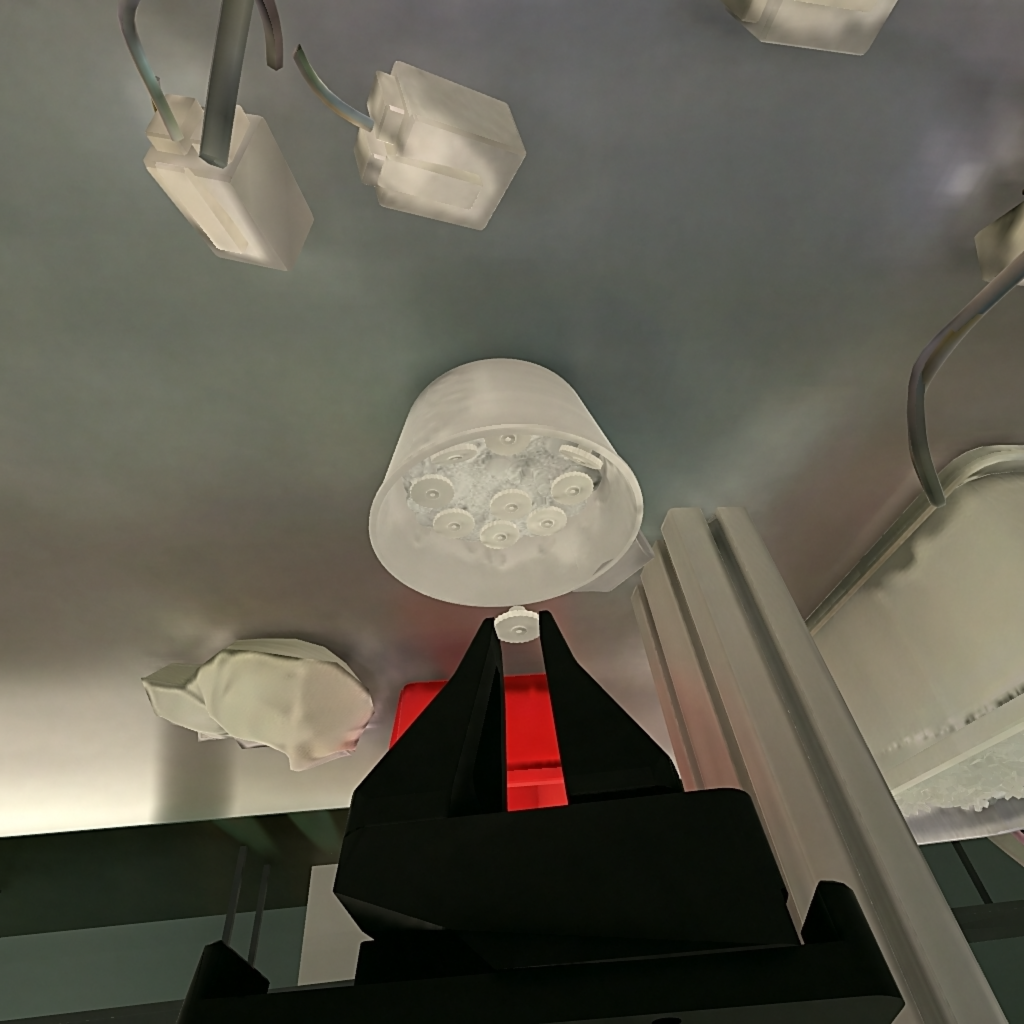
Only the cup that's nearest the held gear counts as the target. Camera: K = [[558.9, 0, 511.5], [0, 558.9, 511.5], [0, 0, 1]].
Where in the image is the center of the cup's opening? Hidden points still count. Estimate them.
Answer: (508,533)

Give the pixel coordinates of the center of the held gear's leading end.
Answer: (517,610)

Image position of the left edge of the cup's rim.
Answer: (380,549)

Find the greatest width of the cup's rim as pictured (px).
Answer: 260 px

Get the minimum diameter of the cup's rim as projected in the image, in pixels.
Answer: 167 px

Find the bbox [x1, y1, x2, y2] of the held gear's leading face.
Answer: [509, 605, 525, 614]

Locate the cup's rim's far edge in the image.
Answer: (516,602)

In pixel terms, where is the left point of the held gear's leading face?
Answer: (509,611)

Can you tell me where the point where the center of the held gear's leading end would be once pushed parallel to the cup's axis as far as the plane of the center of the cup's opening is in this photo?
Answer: (508,540)

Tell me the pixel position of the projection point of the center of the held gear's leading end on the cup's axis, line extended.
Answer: (516,604)

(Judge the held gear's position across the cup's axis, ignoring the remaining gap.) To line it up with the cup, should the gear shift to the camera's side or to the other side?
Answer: the camera's side

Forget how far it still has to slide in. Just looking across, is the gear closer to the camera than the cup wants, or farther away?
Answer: farther away
